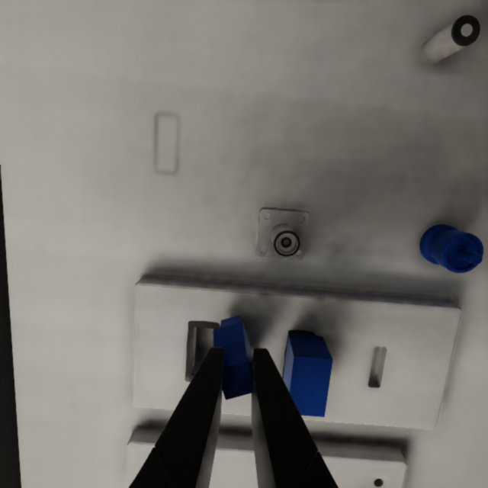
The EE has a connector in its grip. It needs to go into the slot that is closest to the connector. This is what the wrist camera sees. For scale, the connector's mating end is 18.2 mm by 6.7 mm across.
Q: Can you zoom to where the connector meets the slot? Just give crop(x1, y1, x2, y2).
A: crop(130, 260, 310, 440)
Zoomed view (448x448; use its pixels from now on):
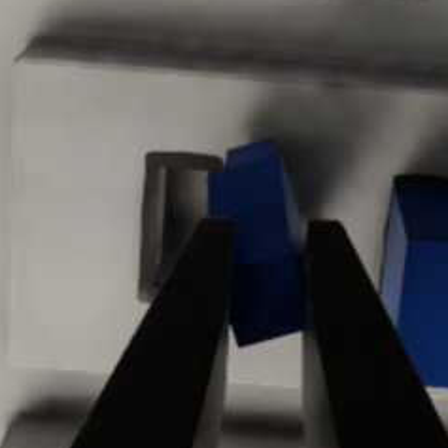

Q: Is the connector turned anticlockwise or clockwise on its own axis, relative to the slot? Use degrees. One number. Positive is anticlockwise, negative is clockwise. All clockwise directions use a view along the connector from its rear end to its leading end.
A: 21

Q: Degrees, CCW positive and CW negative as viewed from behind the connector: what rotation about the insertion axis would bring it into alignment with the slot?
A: -21°

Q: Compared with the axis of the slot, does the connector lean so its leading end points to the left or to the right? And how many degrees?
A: 0 deg

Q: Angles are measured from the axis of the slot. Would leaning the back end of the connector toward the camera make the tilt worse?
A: Yes

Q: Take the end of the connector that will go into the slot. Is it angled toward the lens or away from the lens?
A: Away from the lens

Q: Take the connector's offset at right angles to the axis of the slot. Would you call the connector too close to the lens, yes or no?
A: Yes

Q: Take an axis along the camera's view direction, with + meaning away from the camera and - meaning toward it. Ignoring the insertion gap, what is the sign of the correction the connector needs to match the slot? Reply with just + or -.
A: +

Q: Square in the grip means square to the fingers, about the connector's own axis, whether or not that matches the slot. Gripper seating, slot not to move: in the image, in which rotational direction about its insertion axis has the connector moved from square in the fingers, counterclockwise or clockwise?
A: Counterclockwise

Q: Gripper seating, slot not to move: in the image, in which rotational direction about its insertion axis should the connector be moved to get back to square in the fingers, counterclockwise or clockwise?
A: Clockwise

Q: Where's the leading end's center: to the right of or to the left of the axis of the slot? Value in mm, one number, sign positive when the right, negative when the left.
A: 12.0

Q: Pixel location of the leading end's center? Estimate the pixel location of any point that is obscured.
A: (268, 202)

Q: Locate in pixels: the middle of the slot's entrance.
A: (180, 229)

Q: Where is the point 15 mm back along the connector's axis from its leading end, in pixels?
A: (266, 254)

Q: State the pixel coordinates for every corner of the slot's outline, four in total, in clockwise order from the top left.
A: (158, 166), (209, 170), (201, 291), (151, 287)

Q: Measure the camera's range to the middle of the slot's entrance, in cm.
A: 13.9 cm

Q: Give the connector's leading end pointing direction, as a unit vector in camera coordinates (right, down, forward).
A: [0.00, -0.17, 0.99]

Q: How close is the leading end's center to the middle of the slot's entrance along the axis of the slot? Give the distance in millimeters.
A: 3.2 mm

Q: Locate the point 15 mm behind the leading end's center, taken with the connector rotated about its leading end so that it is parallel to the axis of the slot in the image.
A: (264, 259)

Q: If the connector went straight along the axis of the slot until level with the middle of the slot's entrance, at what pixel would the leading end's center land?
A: (268, 191)

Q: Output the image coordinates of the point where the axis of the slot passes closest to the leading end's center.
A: (177, 241)

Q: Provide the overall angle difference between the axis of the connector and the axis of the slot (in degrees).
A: 3
